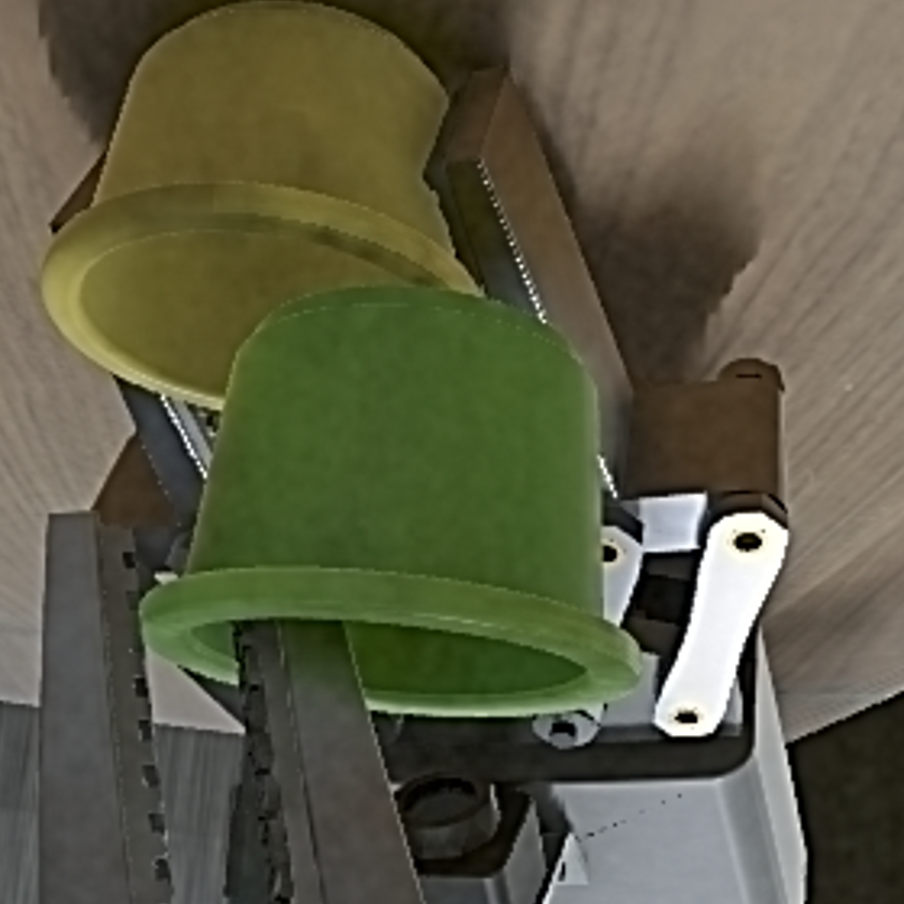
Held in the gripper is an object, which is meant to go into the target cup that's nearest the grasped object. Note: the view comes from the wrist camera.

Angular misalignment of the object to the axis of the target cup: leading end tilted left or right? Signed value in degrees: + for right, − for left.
1.5
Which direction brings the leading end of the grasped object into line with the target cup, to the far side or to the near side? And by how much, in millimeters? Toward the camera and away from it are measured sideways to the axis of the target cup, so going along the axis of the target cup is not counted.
Far side, 13 mm
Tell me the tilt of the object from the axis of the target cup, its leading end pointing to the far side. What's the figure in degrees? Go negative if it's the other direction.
-0.3
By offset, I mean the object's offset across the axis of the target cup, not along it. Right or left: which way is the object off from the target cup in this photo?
It's off to the right.
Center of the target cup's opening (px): (259, 331)
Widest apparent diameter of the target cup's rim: 370 px
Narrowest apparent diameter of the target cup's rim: 164 px
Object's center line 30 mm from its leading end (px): (390, 631)
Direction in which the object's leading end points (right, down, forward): [0.09, -0.85, 0.52]
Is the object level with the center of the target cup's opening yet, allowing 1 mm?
No
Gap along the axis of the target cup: 8 mm
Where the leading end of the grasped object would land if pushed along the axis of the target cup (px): (422, 296)
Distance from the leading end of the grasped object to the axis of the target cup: 23 mm
